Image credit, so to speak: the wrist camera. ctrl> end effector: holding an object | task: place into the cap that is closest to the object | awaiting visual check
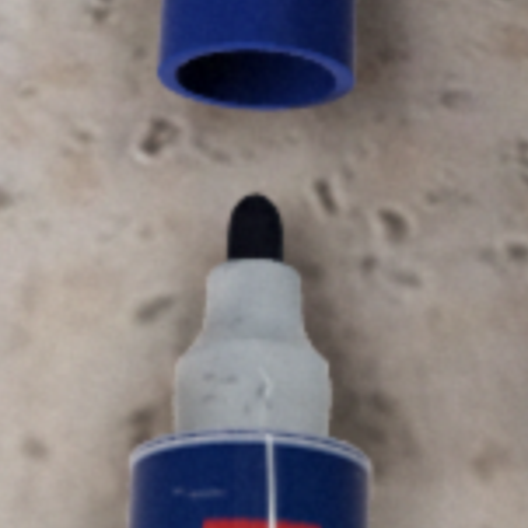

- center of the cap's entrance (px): (256, 80)
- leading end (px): (255, 195)
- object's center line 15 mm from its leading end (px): (252, 357)
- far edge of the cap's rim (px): (255, 105)
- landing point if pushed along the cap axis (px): (259, 101)
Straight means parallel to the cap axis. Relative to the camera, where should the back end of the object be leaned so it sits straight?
Away from the camera
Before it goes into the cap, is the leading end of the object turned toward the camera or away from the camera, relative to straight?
away
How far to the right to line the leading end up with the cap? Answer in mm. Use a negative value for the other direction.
-0.3
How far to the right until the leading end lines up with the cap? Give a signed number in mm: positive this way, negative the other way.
-0.3
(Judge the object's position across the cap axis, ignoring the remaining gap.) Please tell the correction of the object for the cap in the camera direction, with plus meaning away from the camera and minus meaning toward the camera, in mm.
-5.1 mm
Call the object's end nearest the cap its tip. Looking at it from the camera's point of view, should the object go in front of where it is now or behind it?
front
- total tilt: 14°
